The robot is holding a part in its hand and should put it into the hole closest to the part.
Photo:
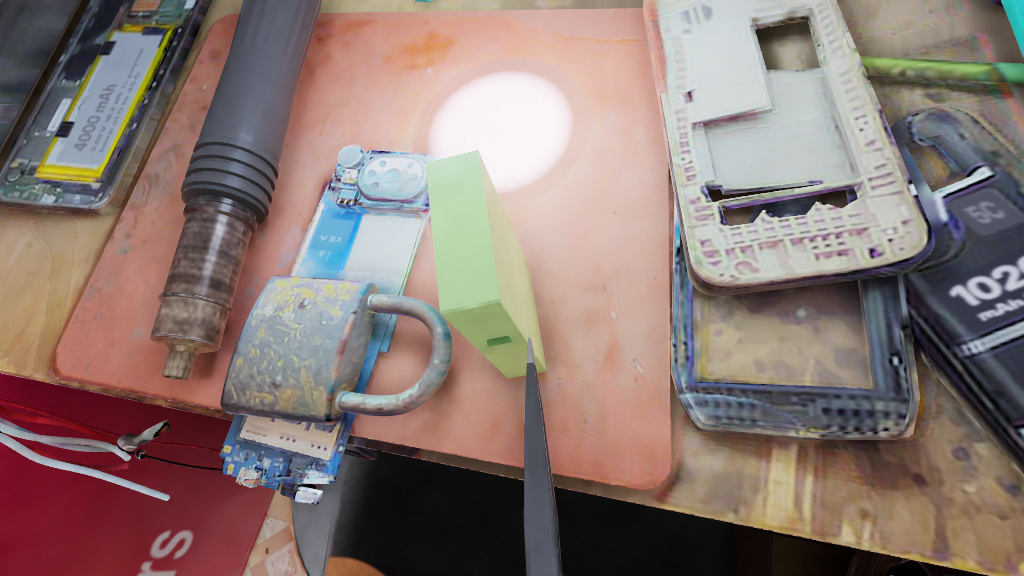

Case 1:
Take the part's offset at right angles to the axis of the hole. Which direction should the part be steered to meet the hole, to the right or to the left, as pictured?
It should be steered to the left.
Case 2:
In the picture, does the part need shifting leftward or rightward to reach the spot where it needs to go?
It needs shifting leftward.
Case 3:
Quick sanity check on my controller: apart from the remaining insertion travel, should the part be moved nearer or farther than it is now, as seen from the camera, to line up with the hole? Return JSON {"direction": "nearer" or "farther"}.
{"direction": "farther"}
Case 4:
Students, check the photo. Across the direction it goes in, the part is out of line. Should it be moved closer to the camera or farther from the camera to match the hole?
Farther
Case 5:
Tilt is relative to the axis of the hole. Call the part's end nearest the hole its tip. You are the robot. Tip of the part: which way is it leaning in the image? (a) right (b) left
a
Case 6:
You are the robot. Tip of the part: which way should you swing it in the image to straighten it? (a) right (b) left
b
